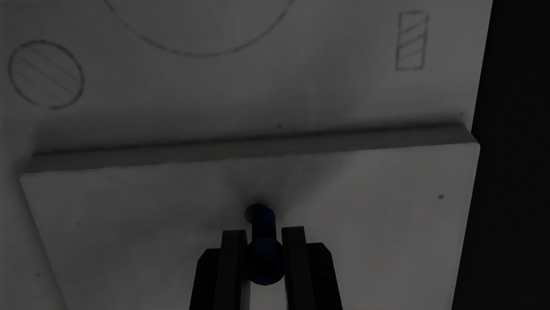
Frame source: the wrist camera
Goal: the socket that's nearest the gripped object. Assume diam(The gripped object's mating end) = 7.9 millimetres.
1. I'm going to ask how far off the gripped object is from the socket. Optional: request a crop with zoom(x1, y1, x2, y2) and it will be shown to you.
zoom(200, 170, 310, 280)
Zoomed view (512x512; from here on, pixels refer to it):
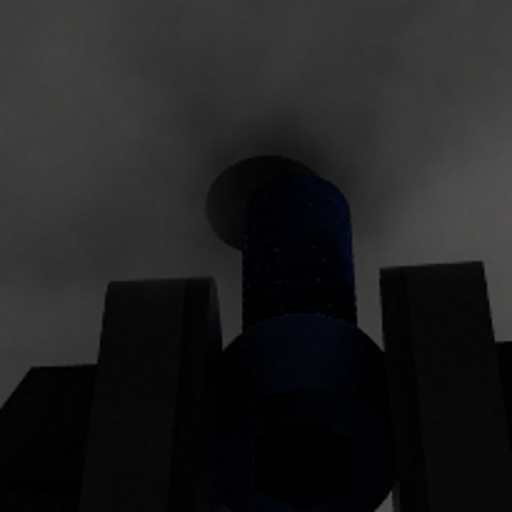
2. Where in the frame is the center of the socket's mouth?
(267, 207)
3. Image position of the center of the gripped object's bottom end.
(296, 214)
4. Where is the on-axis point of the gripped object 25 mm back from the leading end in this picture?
(303, 436)
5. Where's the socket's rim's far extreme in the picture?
(270, 255)
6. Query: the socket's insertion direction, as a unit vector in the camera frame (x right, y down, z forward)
[-0.05, -0.51, 0.86]
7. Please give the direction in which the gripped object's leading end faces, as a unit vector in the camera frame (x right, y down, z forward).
[-0.04, -0.47, 0.88]
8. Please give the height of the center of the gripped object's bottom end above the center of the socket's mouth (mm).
1.5 mm
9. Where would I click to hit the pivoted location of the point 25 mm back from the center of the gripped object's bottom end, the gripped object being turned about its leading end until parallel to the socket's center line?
(310, 450)
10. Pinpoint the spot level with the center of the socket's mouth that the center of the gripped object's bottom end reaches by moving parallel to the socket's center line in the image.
(295, 201)
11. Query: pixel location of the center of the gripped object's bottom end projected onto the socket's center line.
(268, 219)
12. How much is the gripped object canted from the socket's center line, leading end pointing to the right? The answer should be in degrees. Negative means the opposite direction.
1
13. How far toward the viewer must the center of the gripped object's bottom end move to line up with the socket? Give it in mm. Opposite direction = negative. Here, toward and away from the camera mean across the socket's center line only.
-0.3
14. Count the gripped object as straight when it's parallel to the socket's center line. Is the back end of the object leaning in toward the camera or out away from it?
toward
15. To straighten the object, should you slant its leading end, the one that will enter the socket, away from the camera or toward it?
toward
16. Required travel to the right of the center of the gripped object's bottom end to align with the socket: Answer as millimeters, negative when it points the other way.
-2.1
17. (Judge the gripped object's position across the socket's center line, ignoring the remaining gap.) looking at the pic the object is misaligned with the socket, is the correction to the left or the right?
to the left
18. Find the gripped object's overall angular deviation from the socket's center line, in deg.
3°
